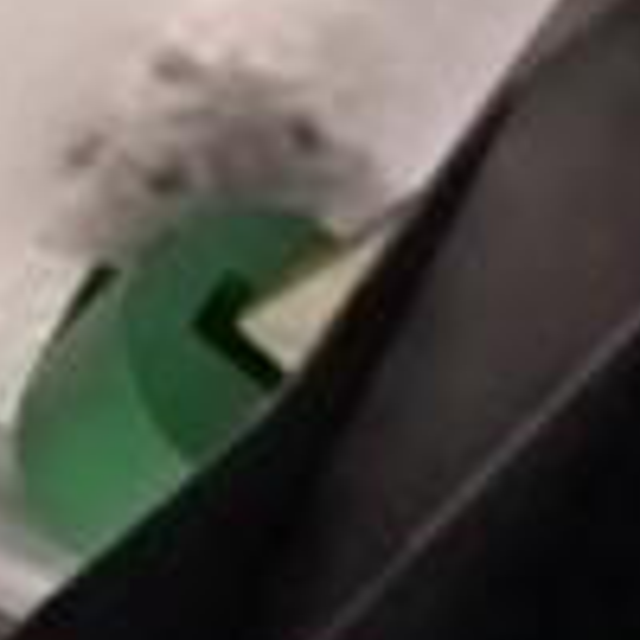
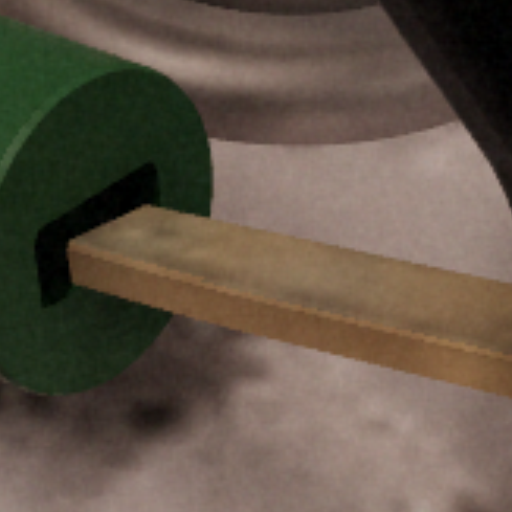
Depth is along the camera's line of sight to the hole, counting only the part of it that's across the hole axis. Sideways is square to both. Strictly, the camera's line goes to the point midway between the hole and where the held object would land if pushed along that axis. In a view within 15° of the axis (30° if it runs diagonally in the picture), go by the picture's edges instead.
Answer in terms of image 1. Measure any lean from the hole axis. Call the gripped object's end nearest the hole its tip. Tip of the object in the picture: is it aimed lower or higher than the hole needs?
higher

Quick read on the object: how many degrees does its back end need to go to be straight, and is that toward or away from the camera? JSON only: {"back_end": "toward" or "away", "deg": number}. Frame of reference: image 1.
{"back_end": "away", "deg": 7.8}

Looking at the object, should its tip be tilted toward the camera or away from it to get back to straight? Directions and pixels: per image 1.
toward

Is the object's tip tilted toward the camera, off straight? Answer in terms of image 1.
No.

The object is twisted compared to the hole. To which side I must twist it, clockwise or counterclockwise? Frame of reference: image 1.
Counterclockwise
